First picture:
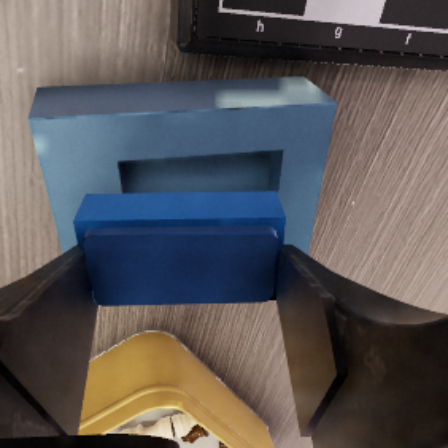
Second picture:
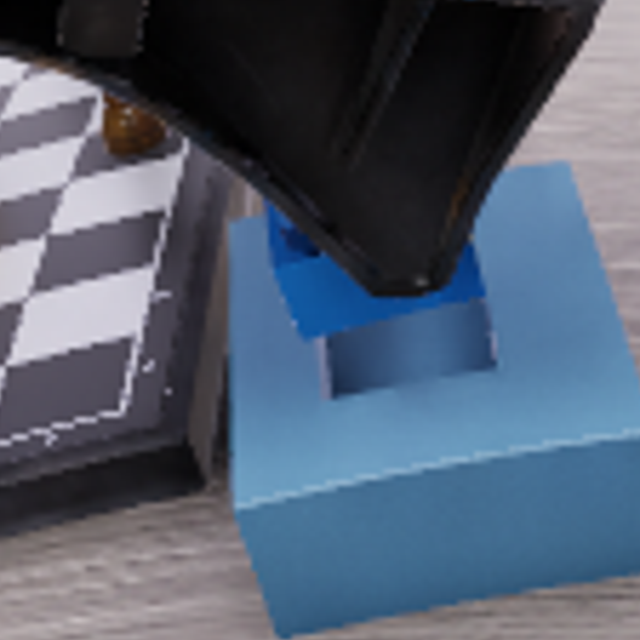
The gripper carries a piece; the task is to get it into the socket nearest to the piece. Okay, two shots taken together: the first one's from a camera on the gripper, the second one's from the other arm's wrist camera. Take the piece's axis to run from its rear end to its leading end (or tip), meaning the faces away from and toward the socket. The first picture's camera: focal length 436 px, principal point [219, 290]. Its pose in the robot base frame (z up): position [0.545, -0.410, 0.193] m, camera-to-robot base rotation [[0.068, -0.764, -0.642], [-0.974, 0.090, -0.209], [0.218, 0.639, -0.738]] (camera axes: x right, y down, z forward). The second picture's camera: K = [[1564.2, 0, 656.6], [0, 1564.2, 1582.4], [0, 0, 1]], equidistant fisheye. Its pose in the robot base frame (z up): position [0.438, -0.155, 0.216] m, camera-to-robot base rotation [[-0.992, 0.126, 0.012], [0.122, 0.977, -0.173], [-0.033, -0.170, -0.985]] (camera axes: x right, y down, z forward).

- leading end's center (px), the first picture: [183, 234]
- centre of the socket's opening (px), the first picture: [203, 194]
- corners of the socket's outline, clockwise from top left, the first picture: [117, 161], [283, 149], [274, 221], [127, 236]
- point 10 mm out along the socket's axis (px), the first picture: [208, 206]
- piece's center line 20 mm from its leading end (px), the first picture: [182, 264]
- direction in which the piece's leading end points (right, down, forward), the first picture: [-0.04, -0.59, 0.80]
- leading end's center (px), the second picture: [375, 212]
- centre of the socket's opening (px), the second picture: [398, 298]
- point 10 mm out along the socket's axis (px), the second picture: [390, 259]
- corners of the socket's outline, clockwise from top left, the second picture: [309, 241], [467, 211], [501, 367], [321, 401]
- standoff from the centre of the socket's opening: 2.92 cm
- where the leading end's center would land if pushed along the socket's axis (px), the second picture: [399, 330]
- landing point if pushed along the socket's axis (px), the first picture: [172, 195]

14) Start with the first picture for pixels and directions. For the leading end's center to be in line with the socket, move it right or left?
right

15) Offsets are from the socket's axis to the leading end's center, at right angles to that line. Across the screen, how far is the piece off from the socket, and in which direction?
12.1 mm to the left

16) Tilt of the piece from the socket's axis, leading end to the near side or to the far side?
far side

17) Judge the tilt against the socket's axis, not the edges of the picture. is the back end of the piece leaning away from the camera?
no

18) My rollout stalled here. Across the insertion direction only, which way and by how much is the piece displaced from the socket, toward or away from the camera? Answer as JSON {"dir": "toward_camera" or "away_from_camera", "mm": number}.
{"dir": "toward_camera", "mm": 4.2}

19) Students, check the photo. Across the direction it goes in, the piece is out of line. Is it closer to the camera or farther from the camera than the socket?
Closer

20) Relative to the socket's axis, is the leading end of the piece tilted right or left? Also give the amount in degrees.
right, 9°

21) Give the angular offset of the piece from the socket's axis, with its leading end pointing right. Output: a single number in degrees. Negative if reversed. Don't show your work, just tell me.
9
